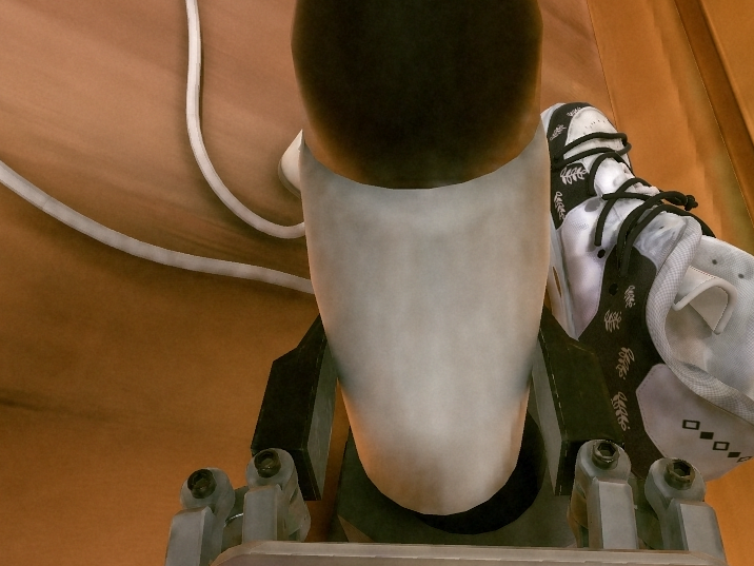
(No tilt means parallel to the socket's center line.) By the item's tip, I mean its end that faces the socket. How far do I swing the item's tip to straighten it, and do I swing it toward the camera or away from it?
2°, away from the camera
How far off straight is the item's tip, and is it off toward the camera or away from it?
2°, toward the camera
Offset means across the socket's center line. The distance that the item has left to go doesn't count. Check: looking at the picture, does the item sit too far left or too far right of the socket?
Too far left
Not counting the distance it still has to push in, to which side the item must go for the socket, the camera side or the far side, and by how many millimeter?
To the camera side, 0.6 mm.
